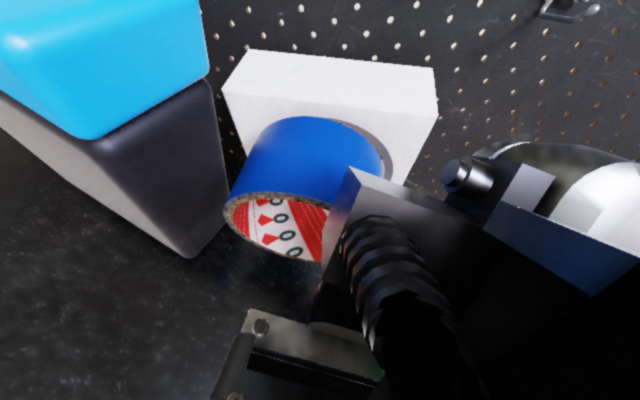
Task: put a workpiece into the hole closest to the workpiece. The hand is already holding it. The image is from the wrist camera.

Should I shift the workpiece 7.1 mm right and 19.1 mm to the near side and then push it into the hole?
No. That move goes the wrong way. Shift the workpiece 7.1 mm right and 19.1 mm to the far side. Then guide it straight in.

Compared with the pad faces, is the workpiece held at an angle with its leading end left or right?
Left
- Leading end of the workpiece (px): [316, 170]
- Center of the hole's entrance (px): [327, 170]
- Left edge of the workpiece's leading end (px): [254, 154]
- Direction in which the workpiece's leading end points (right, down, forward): [0.19, -0.83, 0.53]
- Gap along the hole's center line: 17.3 mm
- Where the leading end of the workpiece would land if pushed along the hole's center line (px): [321, 150]
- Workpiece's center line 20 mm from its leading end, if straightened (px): [310, 195]
